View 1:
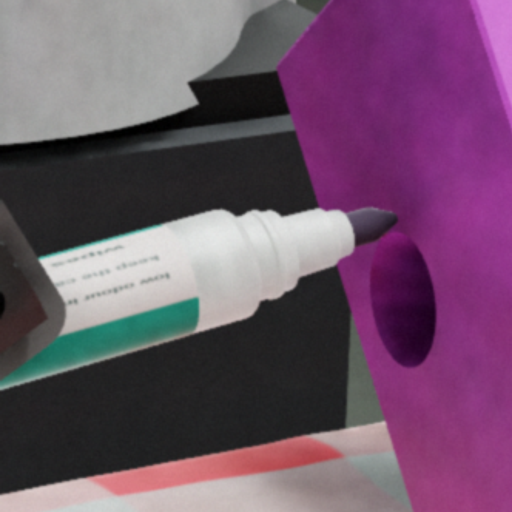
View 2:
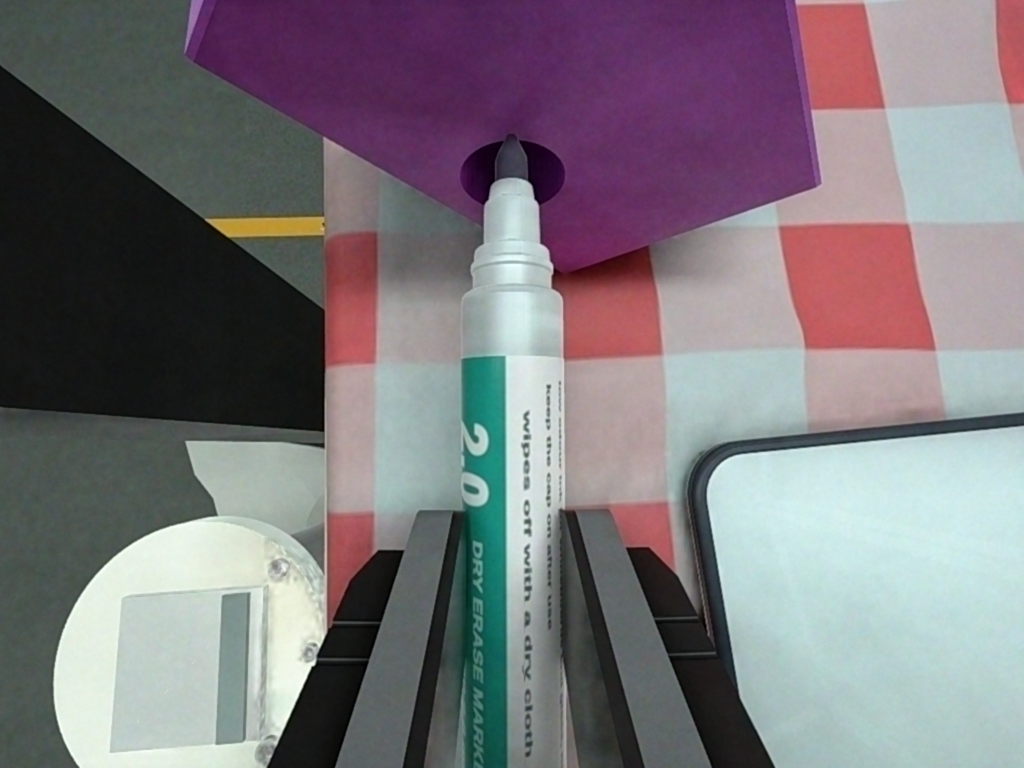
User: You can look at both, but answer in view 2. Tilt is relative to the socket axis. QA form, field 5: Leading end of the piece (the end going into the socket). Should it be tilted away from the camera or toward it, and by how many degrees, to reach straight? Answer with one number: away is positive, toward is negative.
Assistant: 8°
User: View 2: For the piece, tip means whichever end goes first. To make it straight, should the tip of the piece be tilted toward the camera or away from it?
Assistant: The tip should be tilted 8° away from the camera.
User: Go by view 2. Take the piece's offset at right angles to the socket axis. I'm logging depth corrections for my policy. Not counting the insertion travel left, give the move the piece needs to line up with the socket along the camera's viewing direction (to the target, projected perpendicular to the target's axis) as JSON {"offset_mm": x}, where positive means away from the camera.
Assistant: {"offset_mm": 12.9}
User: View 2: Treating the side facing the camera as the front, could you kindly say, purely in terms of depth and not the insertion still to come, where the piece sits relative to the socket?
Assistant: In front of it
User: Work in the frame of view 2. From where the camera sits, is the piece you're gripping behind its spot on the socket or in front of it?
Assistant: In front
